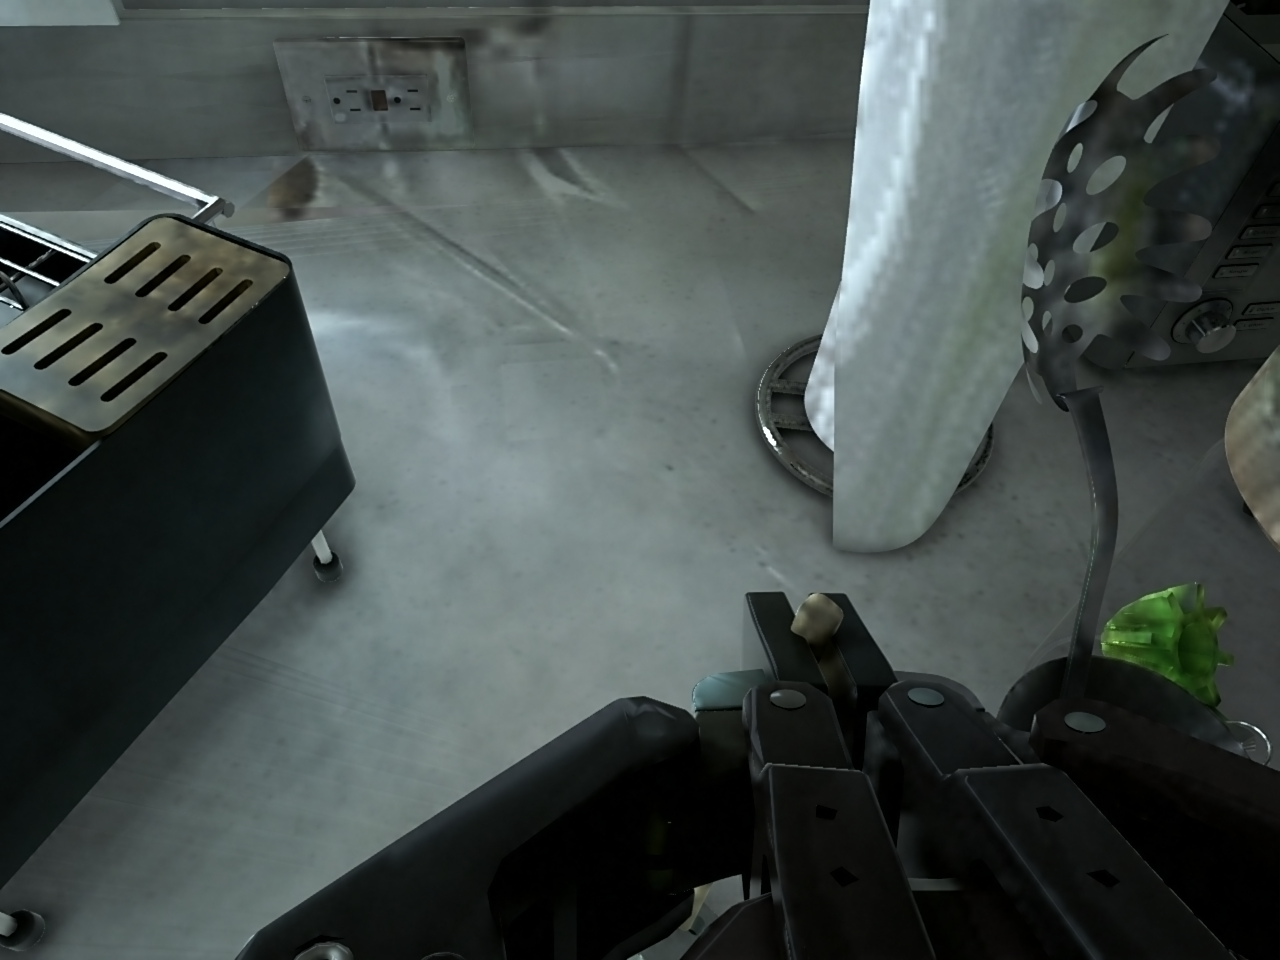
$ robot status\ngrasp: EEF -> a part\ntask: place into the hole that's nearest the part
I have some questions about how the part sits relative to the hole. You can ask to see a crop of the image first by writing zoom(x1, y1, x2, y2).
zoom(630, 860, 730, 960)
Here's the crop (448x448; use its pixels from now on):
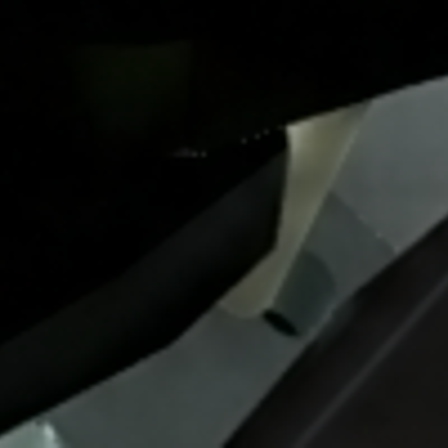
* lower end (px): (242, 282)
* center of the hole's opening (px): (295, 292)
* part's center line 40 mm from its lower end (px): (290, 173)
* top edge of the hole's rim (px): (293, 246)
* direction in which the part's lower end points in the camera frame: [-0.05, 0.60, 0.80]
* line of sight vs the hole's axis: 12 degrees
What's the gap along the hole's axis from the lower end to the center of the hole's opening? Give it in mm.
Can't tell exactly from nearly end-on: probably 0 to 30 mm. A look from the side would help.
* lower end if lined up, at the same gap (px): (302, 277)
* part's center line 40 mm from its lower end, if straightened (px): (293, 172)
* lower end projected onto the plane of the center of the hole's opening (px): (235, 296)
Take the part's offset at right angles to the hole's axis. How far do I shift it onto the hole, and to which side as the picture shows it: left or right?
5.1 mm to the right
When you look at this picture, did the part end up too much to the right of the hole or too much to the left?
left
